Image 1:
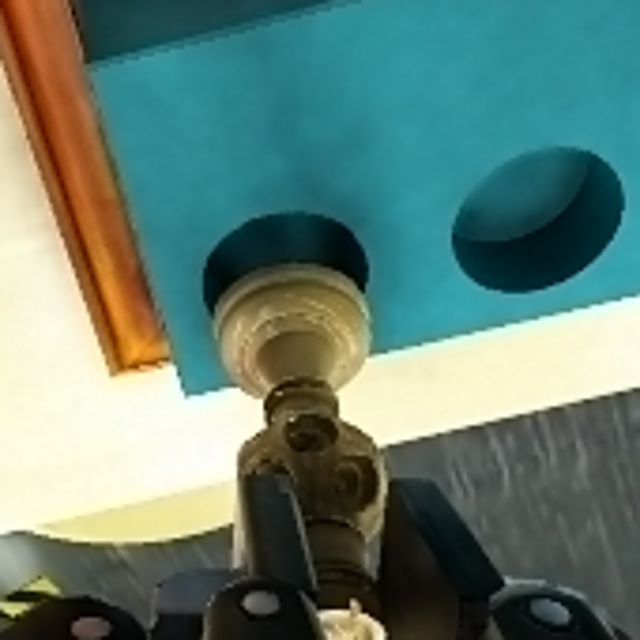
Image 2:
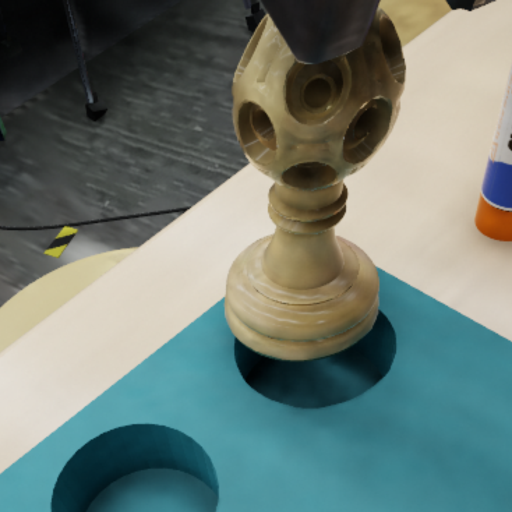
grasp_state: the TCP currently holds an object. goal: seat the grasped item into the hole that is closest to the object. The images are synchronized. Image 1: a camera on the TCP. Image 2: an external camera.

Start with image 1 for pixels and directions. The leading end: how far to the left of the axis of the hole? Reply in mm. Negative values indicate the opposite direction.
0.9
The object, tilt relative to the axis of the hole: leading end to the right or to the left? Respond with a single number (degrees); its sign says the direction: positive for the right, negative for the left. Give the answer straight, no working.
4
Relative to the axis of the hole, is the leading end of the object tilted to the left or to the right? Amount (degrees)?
4° right
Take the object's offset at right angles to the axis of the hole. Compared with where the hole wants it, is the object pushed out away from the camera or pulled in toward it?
Pushed out
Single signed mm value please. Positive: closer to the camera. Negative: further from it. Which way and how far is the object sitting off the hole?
-4.3
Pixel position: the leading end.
(289, 321)
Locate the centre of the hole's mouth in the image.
(284, 282)
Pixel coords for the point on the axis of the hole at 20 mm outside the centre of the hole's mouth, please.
(301, 347)
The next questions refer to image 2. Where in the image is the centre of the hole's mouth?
(312, 343)
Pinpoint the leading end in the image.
(299, 308)
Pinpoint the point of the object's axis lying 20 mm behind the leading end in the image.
(304, 226)
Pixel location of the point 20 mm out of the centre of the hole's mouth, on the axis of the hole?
(313, 272)
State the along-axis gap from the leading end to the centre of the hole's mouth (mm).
6.9
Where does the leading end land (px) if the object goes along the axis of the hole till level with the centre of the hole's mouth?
(299, 330)
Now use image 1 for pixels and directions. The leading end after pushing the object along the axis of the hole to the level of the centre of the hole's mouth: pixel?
(283, 300)
